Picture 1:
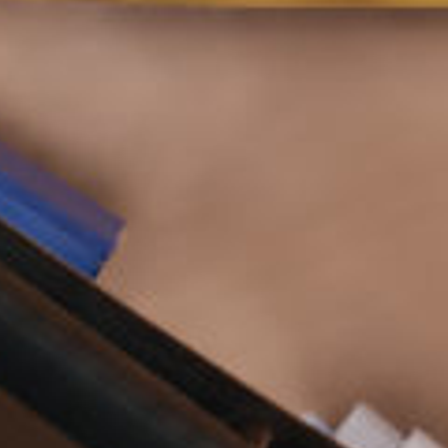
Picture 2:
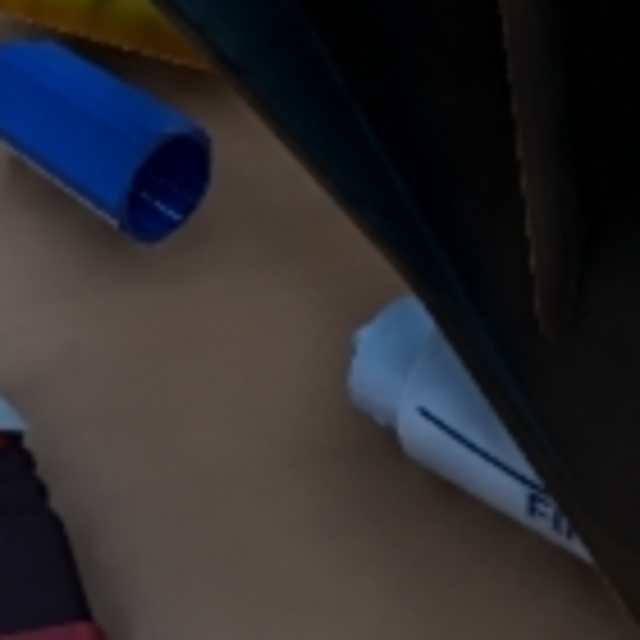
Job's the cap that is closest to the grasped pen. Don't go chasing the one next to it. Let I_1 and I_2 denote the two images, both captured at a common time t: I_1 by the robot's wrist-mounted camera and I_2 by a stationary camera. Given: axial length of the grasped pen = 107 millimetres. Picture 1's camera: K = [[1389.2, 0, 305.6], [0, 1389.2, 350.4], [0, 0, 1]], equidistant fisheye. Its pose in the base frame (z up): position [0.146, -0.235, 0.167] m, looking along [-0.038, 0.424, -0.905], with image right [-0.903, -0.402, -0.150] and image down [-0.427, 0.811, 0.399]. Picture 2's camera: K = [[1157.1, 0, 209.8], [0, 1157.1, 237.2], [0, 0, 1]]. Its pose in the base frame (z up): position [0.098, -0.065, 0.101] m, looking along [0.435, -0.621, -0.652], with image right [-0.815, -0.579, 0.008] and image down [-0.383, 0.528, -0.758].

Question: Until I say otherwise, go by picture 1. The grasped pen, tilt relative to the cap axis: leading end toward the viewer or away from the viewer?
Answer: away

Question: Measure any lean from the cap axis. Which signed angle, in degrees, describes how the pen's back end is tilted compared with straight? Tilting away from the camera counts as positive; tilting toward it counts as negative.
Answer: -8°

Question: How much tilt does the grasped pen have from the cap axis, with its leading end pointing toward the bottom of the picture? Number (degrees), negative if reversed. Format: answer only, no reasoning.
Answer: -6

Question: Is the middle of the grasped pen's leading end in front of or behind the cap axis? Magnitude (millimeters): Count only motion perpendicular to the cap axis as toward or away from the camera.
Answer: 3.2 mm behind

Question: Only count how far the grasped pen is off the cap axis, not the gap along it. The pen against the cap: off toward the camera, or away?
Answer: away
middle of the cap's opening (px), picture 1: (90, 281)
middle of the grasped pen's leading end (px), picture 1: (295, 417)
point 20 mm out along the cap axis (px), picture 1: (220, 368)
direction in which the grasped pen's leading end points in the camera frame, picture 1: [-0.78, -0.63, 0.04]
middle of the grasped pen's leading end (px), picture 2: (354, 336)
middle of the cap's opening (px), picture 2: (168, 186)
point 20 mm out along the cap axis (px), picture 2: (285, 261)
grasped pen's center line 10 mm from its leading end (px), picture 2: (425, 373)
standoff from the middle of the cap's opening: 31.9 mm
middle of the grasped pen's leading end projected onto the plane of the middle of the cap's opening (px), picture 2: (160, 208)
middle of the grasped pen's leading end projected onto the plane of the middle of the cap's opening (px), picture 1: (91, 281)
